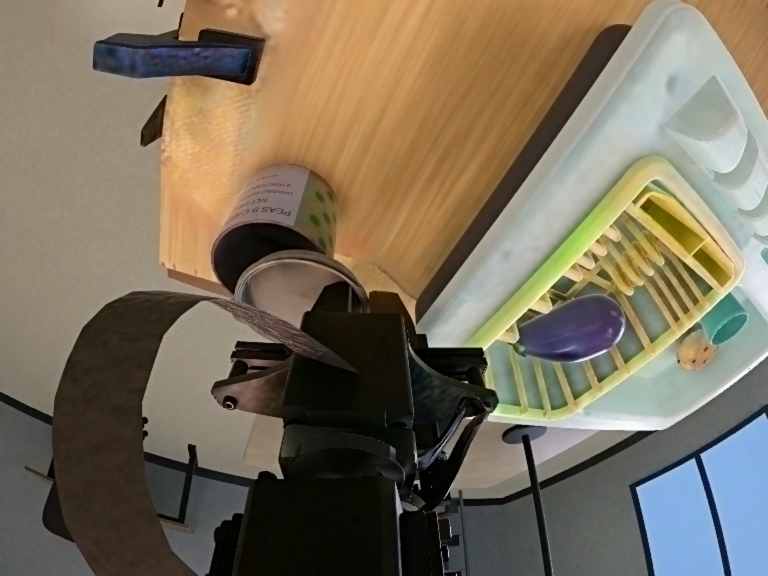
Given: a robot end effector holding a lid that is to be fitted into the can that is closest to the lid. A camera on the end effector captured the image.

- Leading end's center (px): (303, 295)
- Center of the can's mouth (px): (269, 271)
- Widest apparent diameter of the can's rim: 117 px
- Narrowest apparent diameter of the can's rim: 84 px
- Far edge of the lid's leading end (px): (293, 331)
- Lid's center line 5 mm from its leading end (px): (302, 303)
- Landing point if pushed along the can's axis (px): (305, 281)
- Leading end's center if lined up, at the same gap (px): (265, 285)
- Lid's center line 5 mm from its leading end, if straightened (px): (302, 303)
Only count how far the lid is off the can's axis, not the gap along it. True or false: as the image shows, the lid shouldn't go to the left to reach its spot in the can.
False
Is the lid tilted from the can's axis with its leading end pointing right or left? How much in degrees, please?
0°
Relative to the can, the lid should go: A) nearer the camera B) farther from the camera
A
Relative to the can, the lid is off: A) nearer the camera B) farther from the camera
B
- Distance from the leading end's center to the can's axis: 19.1 mm
